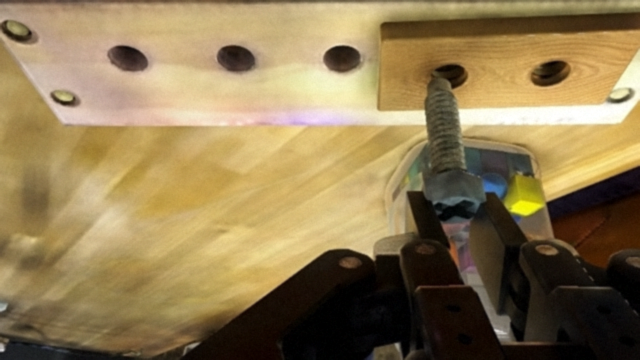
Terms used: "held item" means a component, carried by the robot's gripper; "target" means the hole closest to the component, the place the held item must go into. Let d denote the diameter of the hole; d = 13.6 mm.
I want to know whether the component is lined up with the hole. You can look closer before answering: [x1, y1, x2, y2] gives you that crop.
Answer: [360, 40, 510, 190]
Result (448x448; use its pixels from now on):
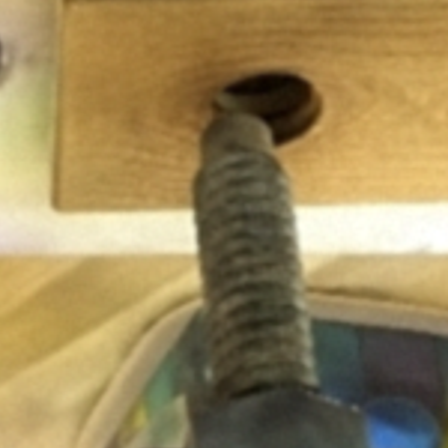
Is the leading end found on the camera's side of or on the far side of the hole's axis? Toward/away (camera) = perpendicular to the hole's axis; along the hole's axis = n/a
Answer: Camera's side
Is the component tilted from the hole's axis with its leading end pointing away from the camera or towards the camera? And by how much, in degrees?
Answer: Away, 1°
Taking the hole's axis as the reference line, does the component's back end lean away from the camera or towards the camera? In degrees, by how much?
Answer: Towards, 1°
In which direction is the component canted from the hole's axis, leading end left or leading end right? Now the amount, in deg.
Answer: Right, 1°
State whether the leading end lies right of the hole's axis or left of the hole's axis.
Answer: Left
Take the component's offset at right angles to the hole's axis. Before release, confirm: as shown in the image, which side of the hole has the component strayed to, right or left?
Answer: Left
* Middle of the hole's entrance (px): [264, 112]
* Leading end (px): [234, 134]
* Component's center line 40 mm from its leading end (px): [267, 421]
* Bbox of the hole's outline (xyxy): [208, 74, 321, 148]
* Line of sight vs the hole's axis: 51°
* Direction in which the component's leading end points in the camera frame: [0.02, -0.86, 0.51]
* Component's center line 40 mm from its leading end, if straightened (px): [272, 424]
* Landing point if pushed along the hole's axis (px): [230, 106]
